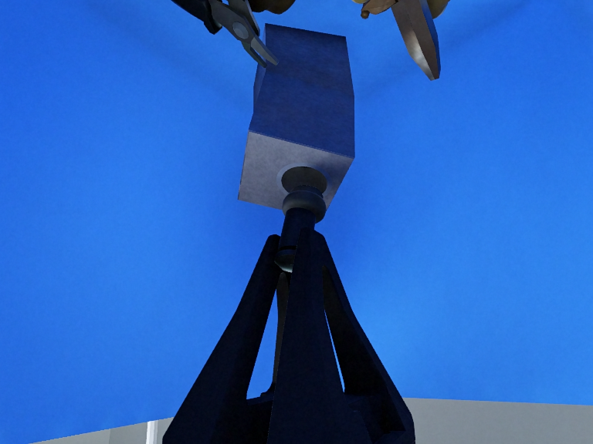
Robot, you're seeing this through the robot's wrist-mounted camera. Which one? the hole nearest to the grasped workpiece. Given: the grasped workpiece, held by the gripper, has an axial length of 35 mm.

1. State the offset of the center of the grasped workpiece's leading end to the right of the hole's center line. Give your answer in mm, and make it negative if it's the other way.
+1.6

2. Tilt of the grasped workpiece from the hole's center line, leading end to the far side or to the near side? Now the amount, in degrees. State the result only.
0.5° to the near side

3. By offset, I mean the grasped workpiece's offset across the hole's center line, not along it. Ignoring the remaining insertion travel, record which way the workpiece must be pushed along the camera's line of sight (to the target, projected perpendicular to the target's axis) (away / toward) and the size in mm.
Away, 2.0 mm

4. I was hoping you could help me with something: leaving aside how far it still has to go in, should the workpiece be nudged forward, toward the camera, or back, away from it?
back
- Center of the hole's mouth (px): (304, 183)
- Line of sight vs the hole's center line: 46.6°
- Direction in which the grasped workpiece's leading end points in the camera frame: [0.13, -0.80, 0.59]
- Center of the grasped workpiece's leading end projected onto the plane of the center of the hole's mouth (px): (308, 180)
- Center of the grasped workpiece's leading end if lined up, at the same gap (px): (302, 197)
